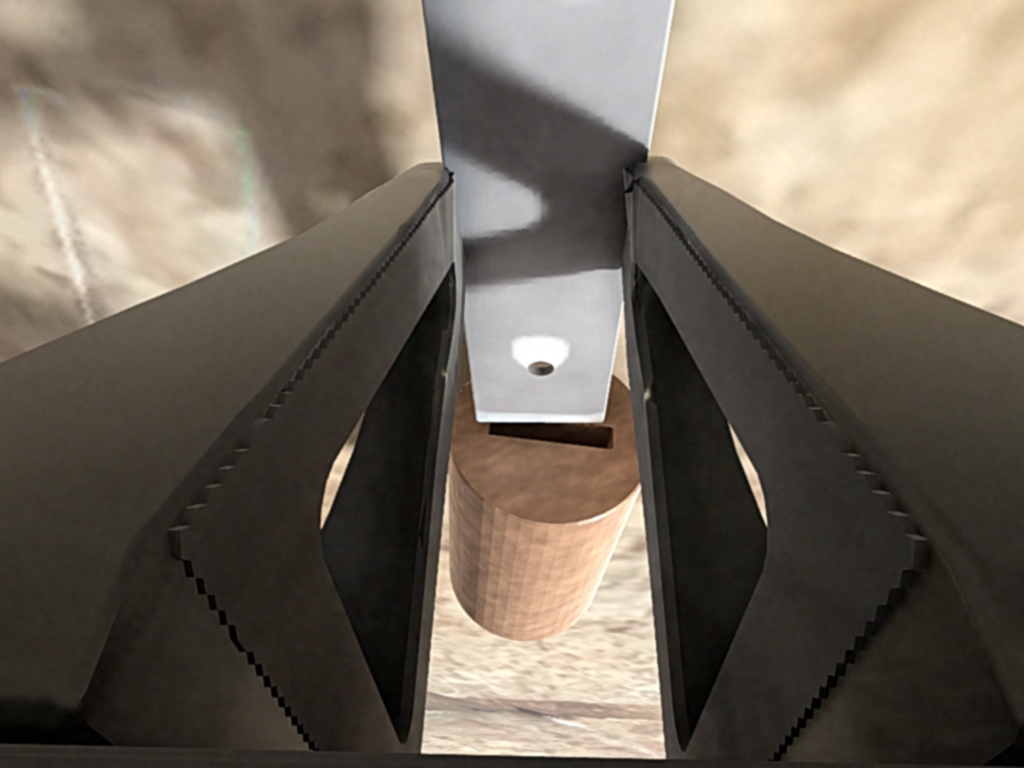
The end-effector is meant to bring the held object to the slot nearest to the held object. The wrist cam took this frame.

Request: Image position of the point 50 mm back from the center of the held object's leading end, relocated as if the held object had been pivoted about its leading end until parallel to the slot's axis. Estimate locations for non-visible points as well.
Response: (577, 189)
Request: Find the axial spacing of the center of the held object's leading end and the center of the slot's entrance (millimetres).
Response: 5.5 mm
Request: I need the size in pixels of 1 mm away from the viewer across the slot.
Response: 4.6
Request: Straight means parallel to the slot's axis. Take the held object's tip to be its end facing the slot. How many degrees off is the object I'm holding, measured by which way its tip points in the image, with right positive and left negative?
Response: 4°
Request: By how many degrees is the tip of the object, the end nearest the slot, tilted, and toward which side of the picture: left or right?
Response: 4° to the right
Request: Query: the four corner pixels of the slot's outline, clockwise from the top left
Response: (490, 412), (613, 427), (613, 449), (486, 434)
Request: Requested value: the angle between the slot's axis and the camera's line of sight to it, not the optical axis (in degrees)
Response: 33°
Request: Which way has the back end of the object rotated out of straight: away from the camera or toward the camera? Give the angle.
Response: Toward the camera, 5°
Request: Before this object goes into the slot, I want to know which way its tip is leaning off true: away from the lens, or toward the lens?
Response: Away from the lens
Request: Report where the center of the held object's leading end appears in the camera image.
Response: (539, 412)
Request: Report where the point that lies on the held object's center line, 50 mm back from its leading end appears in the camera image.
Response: (543, 208)
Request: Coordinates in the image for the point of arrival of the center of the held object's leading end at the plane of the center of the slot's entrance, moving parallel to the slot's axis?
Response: (536, 429)
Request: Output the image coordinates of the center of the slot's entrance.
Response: (550, 430)
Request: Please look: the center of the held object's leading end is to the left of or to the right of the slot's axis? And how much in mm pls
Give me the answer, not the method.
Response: left, 2.6 mm
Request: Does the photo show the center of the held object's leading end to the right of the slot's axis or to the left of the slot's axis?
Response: left
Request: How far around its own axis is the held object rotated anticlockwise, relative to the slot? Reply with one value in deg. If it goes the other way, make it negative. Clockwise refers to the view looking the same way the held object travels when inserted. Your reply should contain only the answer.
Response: 5
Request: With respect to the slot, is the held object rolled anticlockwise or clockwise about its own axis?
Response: anticlockwise
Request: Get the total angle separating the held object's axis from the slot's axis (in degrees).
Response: 6°
